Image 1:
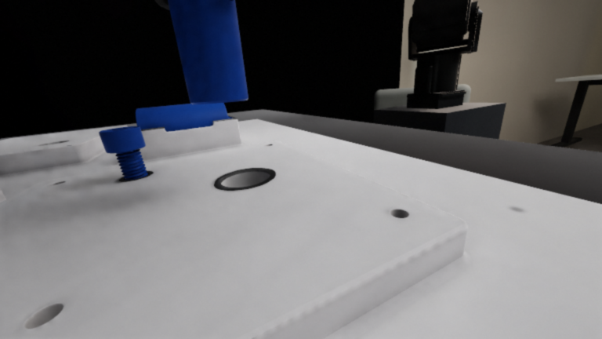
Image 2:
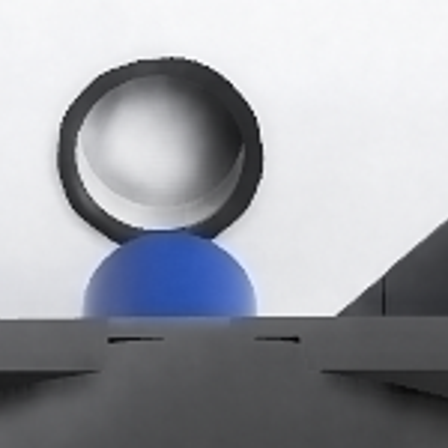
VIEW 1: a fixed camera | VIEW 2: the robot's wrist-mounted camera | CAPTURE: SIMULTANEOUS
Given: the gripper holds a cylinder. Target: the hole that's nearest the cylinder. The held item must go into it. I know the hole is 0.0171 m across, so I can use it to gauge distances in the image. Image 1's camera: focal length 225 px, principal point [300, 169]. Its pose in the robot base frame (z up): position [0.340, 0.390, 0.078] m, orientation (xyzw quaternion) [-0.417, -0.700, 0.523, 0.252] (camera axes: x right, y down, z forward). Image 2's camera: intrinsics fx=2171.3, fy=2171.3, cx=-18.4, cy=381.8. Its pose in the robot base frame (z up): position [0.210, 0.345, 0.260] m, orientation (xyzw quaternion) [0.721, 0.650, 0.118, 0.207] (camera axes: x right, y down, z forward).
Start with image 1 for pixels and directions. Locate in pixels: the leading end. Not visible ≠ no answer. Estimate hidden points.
[220, 102]

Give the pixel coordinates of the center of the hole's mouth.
[245, 177]

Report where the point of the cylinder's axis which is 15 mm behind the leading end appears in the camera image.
[210, 44]

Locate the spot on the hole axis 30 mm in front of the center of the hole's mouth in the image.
[230, 86]

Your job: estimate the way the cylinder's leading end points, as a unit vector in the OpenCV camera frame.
[0.07, 0.94, 0.33]

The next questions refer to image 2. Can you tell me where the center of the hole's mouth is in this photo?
[159, 155]

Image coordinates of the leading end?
[169, 311]

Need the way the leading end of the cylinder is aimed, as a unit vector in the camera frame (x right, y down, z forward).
[0.08, -0.45, 0.89]

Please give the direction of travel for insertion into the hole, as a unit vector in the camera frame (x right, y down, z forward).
[0.10, -0.45, 0.89]

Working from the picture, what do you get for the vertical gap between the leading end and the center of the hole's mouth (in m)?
0.0259

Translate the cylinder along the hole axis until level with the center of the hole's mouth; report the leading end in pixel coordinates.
[174, 204]

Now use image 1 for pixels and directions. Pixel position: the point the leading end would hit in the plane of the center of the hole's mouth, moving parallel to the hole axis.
[236, 183]

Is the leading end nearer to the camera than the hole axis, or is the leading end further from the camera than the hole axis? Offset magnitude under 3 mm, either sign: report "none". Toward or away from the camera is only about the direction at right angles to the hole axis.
nearer

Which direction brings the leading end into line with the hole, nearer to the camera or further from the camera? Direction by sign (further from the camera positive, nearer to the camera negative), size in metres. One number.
+0.0044

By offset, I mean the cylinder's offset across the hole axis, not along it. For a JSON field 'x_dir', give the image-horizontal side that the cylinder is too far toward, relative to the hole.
left

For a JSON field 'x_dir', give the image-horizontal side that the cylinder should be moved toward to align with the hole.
right

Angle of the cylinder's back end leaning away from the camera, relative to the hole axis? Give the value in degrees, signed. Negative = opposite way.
-1

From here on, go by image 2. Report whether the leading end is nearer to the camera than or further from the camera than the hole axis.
further
